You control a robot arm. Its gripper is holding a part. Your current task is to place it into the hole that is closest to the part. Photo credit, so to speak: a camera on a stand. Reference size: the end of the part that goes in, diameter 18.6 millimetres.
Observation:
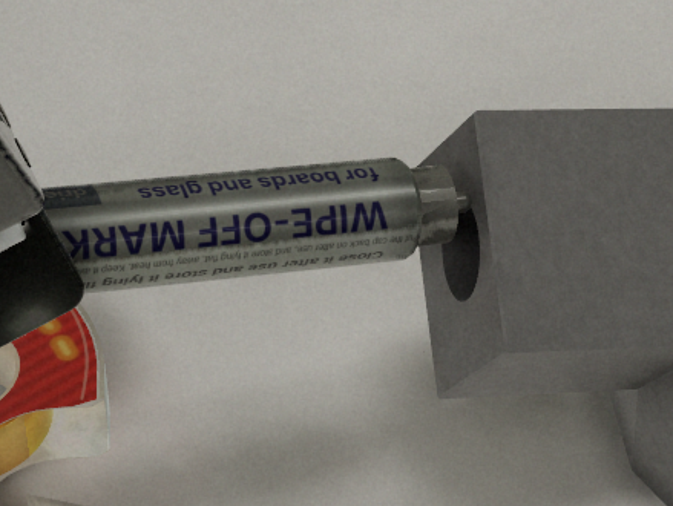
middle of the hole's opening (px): x=460, y=249
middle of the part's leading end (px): x=470, y=200
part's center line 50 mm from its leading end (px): x=210, y=225
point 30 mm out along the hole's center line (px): x=305, y=254
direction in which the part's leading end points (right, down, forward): [0.91, -0.10, 0.40]
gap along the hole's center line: 0.1 cm
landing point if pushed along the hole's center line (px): x=478, y=200
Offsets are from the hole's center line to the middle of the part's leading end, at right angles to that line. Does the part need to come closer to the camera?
No.
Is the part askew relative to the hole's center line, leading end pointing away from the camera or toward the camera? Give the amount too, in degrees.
away, 4°
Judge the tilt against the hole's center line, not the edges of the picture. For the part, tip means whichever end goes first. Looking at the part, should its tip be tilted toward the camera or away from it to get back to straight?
toward
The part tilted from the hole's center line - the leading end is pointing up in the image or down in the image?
up
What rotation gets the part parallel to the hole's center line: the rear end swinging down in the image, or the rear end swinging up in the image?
up
